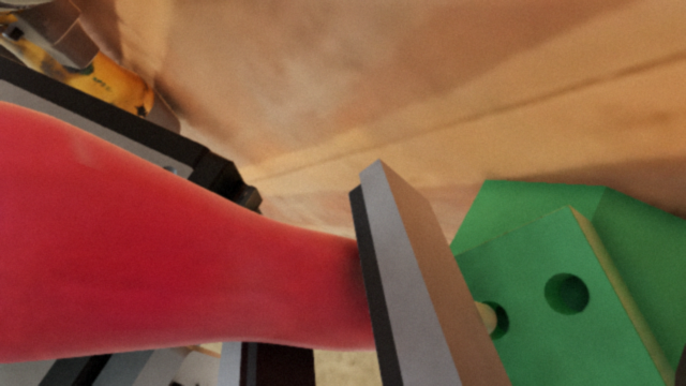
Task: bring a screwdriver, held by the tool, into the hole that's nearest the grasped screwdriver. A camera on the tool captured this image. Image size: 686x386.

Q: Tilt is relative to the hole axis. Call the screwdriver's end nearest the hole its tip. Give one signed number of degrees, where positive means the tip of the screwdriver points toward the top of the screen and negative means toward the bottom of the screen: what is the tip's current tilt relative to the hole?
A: -8
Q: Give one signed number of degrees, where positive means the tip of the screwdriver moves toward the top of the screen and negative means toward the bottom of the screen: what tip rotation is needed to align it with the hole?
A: 8
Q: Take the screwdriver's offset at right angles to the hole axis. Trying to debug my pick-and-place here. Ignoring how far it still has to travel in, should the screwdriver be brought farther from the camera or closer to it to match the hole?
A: Closer
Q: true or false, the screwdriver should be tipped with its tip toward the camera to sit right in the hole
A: false
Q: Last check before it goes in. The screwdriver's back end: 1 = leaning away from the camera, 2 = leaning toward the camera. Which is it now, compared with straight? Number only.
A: 1
